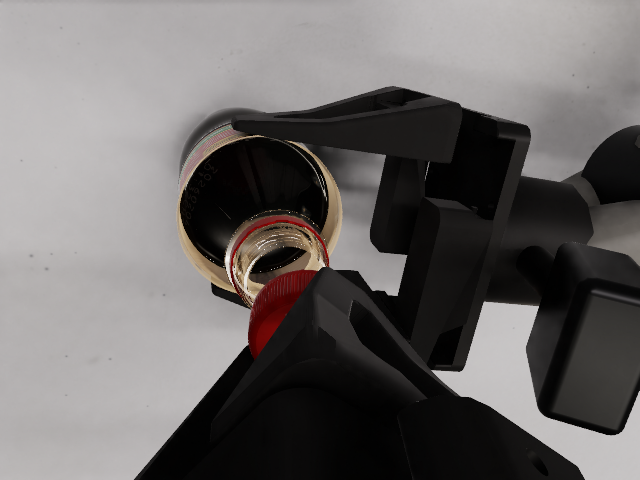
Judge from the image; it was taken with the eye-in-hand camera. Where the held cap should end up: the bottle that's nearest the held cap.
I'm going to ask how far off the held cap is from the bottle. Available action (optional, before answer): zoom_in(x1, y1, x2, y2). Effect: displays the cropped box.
zoom_in(210, 210, 390, 390)
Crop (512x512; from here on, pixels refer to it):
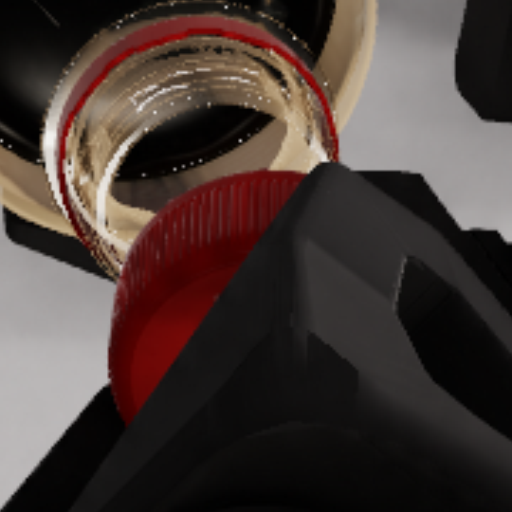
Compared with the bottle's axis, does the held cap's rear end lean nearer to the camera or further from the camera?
further
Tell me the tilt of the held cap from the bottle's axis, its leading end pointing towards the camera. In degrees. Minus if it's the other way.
2
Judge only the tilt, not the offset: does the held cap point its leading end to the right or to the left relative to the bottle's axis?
right
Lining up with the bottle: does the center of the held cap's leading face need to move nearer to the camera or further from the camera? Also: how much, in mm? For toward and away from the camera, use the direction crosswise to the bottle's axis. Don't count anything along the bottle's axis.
nearer, 7 mm
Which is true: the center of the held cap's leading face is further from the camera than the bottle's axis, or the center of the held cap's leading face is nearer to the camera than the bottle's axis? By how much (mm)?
further, 7 mm
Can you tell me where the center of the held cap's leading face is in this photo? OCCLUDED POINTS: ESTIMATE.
[272, 302]
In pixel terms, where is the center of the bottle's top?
[217, 208]
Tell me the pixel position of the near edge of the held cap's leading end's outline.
[221, 173]
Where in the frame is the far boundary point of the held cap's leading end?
[319, 421]
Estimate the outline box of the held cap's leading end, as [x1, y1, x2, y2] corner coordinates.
[116, 166, 427, 427]
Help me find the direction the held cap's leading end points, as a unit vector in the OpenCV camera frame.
[-0.02, -0.44, 0.90]
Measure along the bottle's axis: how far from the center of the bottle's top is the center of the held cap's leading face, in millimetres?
10 mm
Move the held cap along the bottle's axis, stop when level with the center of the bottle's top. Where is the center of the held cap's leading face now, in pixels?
[254, 257]
